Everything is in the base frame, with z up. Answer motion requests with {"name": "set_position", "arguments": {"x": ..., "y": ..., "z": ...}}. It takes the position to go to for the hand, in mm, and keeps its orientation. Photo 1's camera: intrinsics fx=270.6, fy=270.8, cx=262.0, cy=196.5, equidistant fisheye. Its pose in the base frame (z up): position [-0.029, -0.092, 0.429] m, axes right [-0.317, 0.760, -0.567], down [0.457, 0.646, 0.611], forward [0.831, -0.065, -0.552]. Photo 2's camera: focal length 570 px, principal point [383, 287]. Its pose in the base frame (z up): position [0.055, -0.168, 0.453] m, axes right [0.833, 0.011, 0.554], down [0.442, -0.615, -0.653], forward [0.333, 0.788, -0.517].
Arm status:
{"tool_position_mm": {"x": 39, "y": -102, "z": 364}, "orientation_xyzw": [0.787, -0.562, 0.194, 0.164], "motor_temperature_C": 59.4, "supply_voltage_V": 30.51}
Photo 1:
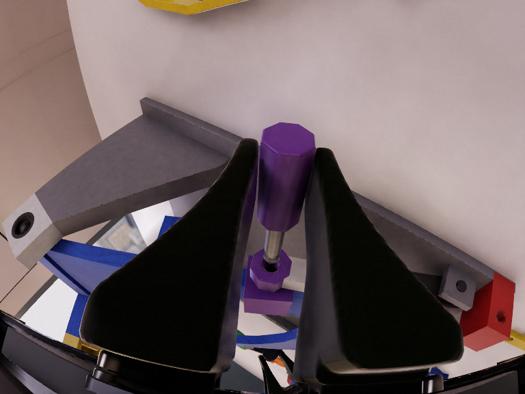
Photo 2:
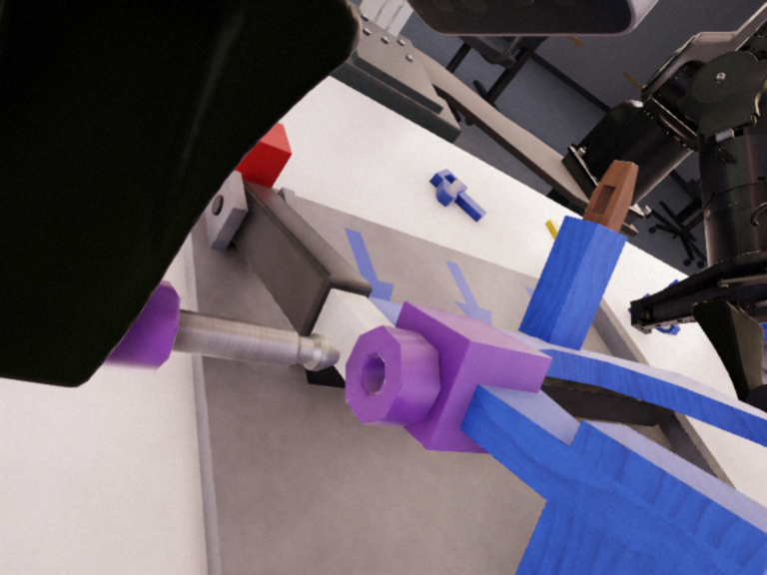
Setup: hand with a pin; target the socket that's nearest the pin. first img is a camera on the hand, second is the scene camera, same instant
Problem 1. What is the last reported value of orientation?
[0.787, -0.562, 0.194, 0.164]
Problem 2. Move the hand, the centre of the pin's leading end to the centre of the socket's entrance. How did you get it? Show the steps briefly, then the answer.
Now at {"x": 39, "y": -102, "z": 364}
Move by {"x": 12, "y": 3, "z": -3}
x: 39 + 12 = 51
y: -102 + 3 = -99
z: 364 - 3 = 361
=> {"name": "set_position", "arguments": {"x": 51, "y": -99, "z": 361}}
